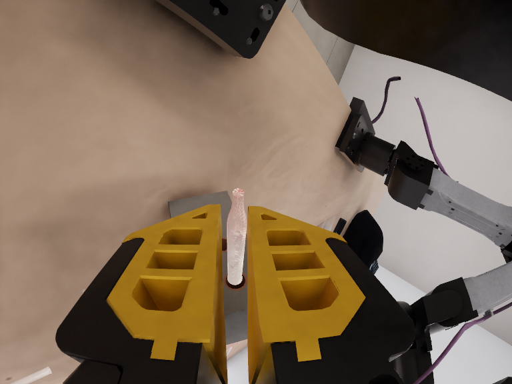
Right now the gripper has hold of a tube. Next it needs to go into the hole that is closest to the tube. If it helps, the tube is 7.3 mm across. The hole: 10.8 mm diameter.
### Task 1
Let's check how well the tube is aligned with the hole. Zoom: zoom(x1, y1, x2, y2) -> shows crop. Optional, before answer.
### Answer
zoom(170, 210, 300, 340)
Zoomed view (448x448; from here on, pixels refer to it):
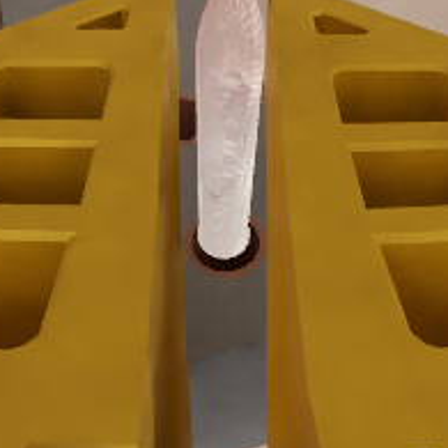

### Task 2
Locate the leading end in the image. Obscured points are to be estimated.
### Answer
x=223, y=234

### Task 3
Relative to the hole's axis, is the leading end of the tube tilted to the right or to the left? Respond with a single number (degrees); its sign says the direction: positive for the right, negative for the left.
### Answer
-1.4

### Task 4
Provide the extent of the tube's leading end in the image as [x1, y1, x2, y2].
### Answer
[197, 211, 249, 258]

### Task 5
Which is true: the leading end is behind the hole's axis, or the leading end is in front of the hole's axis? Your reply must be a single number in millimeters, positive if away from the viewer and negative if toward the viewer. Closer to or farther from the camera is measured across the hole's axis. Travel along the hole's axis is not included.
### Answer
-8

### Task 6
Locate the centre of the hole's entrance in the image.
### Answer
x=225, y=242

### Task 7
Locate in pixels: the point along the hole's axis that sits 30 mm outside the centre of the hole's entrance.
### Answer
x=223, y=125

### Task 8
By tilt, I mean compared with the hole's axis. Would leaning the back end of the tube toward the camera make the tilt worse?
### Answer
Yes

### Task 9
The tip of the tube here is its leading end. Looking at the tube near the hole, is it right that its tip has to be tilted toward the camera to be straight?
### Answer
Yes

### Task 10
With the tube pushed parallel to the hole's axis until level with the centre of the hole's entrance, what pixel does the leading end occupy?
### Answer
x=224, y=284

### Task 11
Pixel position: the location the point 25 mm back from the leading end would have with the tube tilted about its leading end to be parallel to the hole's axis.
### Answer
x=221, y=124

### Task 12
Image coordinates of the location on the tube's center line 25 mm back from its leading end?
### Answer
x=226, y=152

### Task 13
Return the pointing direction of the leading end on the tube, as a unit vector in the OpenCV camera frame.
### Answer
[-0.09, 0.67, 0.74]

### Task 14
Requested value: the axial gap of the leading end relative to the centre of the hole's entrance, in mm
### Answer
15 mm
